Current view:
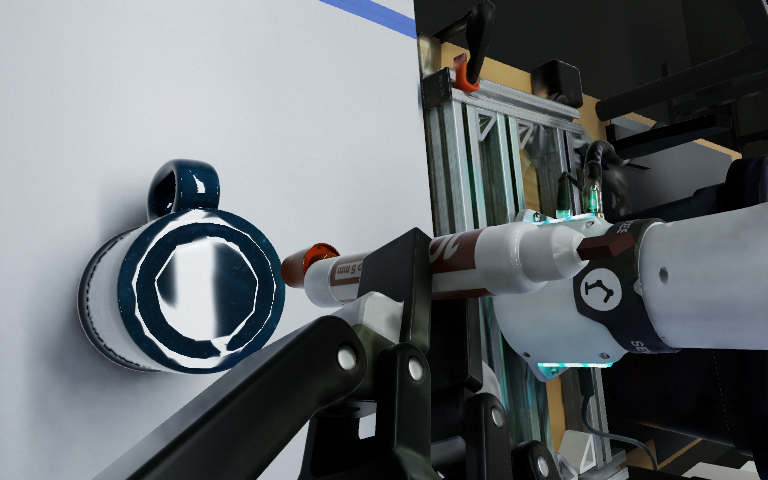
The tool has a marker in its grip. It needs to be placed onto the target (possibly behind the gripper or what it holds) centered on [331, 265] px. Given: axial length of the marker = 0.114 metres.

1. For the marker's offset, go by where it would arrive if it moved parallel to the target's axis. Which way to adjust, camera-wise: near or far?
Far.
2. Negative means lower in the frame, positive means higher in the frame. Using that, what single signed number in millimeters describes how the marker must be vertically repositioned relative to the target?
+6.6 mm
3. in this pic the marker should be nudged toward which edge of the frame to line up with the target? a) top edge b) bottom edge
a
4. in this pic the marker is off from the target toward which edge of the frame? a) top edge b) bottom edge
b
